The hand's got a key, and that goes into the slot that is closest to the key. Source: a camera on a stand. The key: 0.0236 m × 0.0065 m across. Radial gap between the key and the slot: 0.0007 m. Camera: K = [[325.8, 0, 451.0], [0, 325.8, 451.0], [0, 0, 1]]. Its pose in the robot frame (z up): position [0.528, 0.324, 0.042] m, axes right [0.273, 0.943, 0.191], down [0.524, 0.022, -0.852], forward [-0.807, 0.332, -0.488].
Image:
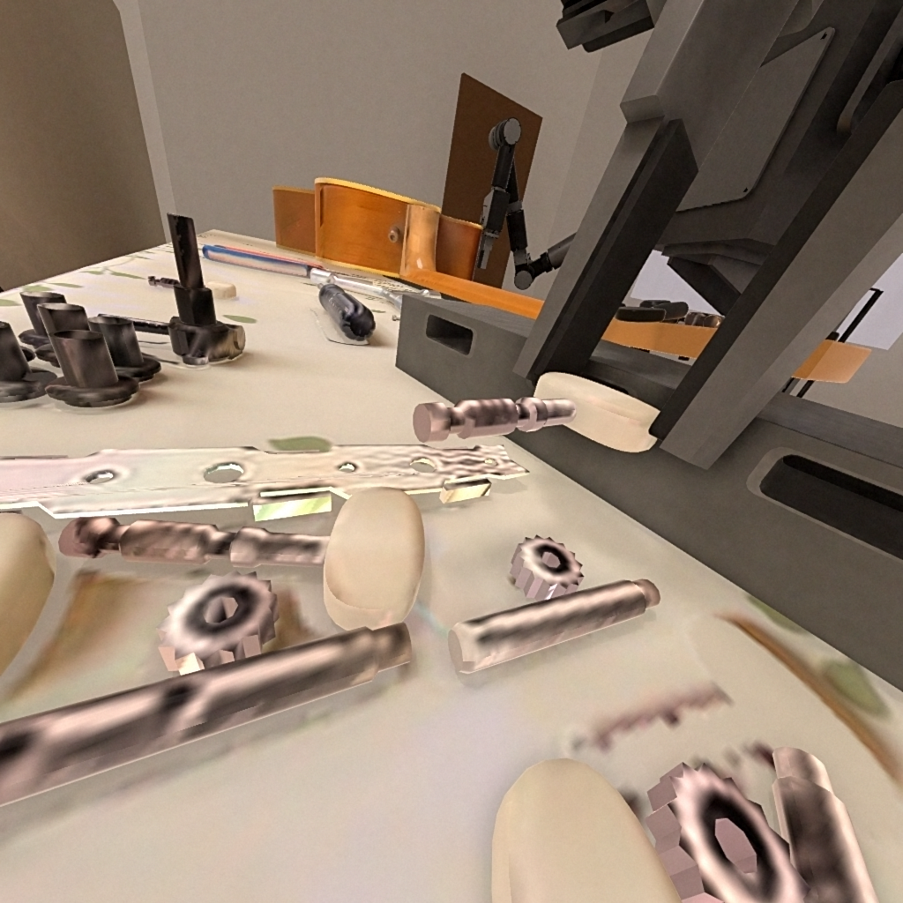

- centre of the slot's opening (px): (574, 387)
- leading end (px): (613, 405)
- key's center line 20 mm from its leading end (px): (542, 412)
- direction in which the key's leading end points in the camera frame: [0.84, -0.13, 0.53]
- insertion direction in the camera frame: [0.77, -0.17, 0.61]
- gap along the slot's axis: 8.4 mm
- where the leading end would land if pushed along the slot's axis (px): (632, 402)

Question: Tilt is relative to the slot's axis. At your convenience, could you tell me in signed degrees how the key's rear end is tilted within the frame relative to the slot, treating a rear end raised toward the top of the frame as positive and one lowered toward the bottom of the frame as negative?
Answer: +3°

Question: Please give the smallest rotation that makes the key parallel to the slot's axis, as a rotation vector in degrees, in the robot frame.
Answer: [0, 0, 6]

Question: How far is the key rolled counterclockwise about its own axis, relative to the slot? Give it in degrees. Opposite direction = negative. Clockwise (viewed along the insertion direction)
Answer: 1

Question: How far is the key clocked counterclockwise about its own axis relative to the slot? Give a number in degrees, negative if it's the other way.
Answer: 1

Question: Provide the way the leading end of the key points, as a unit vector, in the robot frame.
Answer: [-0.27, 0.96, 0.01]

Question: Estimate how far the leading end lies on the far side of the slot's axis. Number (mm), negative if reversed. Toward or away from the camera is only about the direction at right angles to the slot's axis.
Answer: -12.7

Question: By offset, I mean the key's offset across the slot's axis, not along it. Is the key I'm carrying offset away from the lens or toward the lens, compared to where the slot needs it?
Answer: It's offset toward the lens.

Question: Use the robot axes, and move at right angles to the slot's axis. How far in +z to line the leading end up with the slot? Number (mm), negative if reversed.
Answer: -2.1

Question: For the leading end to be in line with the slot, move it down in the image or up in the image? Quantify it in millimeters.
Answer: 4.9 mm up

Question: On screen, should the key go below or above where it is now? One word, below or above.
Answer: above

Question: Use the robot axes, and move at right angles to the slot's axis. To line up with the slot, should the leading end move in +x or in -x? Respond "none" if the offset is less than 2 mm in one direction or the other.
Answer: -x

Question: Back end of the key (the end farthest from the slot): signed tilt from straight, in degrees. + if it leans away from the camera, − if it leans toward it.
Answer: 6°

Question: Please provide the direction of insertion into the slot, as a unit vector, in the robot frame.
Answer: [-0.37, 0.93, 0.00]
